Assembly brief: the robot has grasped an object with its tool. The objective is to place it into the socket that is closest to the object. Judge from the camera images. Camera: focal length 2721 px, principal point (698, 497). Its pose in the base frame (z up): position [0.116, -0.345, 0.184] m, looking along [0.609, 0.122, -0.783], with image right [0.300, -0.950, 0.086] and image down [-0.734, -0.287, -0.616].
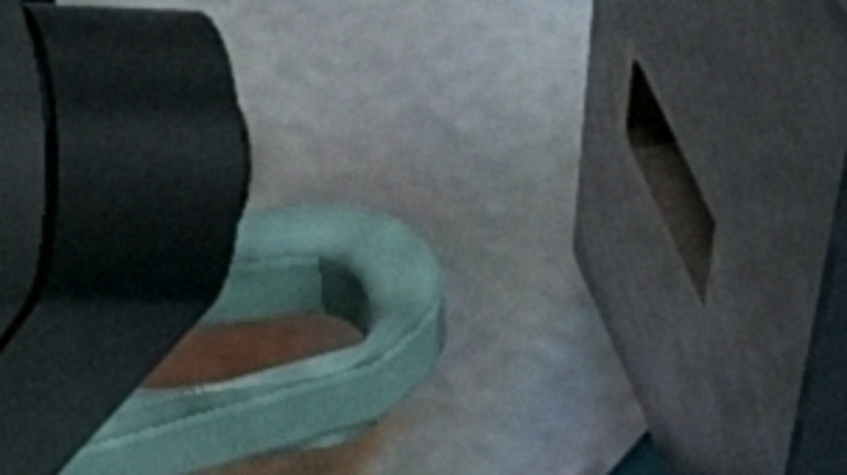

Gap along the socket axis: 19.7 mm
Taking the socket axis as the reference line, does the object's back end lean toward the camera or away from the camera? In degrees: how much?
1° away
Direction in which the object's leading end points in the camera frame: [0.94, -0.24, 0.26]
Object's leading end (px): (441, 286)
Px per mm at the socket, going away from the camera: 3.6
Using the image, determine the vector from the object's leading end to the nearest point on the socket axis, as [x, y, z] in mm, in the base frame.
[2.7, 2.1, 3.6]
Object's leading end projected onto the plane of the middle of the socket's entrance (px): (679, 238)
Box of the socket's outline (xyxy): [624, 48, 716, 307]
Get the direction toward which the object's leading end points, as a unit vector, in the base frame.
[0.61, -0.79, 0.02]
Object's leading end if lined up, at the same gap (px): (429, 223)
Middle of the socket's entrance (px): (668, 177)
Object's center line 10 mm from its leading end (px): (316, 315)
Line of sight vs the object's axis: 79°
